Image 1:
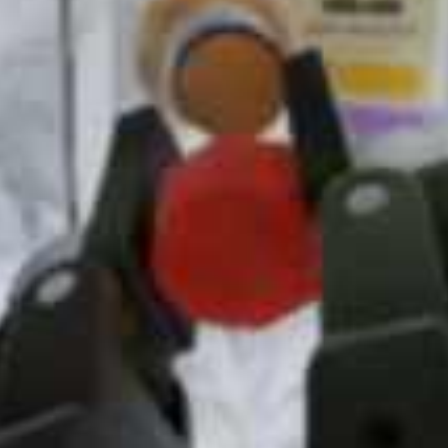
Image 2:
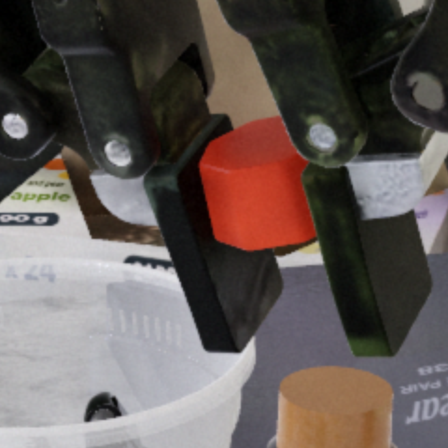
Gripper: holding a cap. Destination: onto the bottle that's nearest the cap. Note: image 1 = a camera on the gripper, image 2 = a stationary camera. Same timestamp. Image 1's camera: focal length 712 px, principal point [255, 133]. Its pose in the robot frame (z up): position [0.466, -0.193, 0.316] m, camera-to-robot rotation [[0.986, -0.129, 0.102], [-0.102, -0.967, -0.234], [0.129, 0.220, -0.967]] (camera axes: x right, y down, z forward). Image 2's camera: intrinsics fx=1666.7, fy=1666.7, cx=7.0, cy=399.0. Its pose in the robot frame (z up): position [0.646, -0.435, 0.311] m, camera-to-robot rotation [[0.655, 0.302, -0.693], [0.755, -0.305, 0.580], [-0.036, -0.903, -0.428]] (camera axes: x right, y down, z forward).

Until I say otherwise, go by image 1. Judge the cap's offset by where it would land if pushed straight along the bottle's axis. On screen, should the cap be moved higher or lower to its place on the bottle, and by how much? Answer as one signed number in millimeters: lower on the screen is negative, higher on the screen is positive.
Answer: +11.6 mm

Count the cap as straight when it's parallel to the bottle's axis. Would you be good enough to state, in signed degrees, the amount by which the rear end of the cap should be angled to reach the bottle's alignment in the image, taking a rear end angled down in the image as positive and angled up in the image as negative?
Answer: -14°

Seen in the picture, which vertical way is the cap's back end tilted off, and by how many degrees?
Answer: Down, 14°

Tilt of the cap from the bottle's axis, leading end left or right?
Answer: Right

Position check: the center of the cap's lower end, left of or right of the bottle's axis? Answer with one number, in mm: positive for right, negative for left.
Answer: -2.4

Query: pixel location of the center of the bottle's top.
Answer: [235, 90]

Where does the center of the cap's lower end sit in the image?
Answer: [243, 207]

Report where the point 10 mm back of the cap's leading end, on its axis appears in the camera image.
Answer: [241, 247]

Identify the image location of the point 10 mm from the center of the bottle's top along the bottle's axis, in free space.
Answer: [241, 100]

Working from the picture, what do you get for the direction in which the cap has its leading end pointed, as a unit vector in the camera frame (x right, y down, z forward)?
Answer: [0.01, -0.44, 0.90]

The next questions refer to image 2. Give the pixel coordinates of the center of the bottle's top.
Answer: [336, 389]

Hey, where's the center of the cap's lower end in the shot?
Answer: [286, 217]

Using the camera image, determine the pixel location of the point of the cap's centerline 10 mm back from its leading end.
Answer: [272, 163]

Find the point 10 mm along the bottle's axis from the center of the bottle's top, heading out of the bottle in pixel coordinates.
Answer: [338, 338]

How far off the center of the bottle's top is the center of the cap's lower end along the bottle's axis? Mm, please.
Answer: 34.6 mm

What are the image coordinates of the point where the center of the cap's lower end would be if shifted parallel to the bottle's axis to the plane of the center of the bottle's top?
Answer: [279, 402]

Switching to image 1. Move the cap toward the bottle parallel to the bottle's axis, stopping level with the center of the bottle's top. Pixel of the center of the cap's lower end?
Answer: [223, 150]
